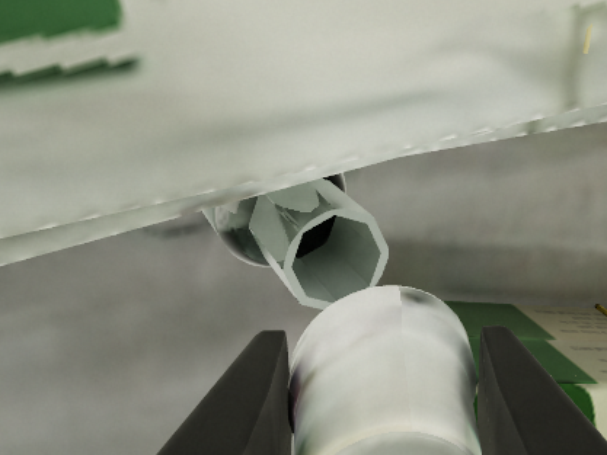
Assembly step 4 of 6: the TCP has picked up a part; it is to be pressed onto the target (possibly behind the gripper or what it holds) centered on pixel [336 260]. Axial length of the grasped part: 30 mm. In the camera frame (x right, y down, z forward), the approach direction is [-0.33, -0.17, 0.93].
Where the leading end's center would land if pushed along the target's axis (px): (299,265)
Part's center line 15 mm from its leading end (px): (384,431)
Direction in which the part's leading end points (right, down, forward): [-0.03, -0.22, 0.97]
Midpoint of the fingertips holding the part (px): (383,369)
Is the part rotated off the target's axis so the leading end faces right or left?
Right
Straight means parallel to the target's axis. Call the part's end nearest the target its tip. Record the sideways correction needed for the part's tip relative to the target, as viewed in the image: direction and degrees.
Left, 17°
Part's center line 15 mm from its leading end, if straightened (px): (426,422)
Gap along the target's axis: 0.0370 m
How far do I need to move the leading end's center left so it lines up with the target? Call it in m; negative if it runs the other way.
-0.0059
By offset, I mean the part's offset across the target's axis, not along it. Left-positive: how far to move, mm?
-5.9 mm
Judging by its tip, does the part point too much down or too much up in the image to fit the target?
up
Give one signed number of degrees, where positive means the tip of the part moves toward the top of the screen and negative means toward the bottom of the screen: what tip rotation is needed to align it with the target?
-2
